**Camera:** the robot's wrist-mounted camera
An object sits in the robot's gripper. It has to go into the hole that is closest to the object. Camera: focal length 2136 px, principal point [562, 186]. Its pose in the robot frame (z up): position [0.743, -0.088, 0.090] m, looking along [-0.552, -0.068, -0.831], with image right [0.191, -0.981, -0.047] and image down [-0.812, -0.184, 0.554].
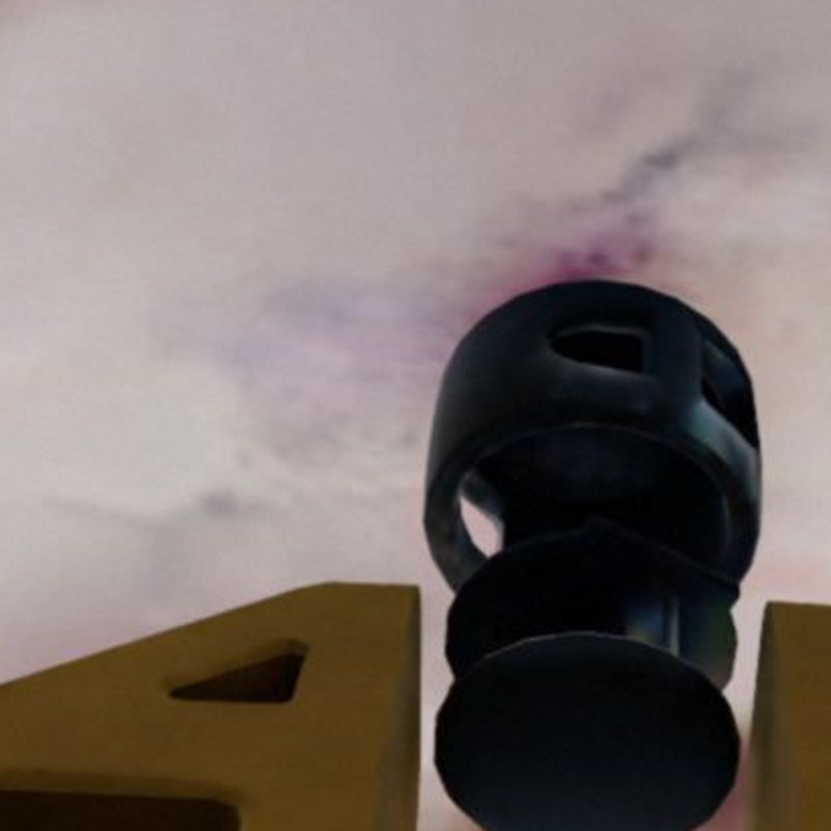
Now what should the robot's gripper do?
It's lined up and straight, so slide it straight in.
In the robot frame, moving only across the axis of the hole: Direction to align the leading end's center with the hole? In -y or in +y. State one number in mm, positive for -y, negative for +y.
0
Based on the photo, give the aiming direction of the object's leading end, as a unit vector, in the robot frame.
[0.01, 0.01, -1.00]
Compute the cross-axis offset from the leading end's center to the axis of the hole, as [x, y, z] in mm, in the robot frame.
[-0.1, 0.2, 0.0]
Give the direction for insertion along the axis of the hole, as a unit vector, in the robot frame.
[0.00, 0.00, -1.00]
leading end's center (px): [590, 633]
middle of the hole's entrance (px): [590, 536]
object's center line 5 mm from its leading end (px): [587, 718]
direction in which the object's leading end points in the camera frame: [0.04, -0.57, 0.82]
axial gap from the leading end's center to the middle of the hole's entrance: 6 mm
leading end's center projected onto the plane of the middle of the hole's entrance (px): [595, 536]
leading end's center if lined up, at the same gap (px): [585, 633]
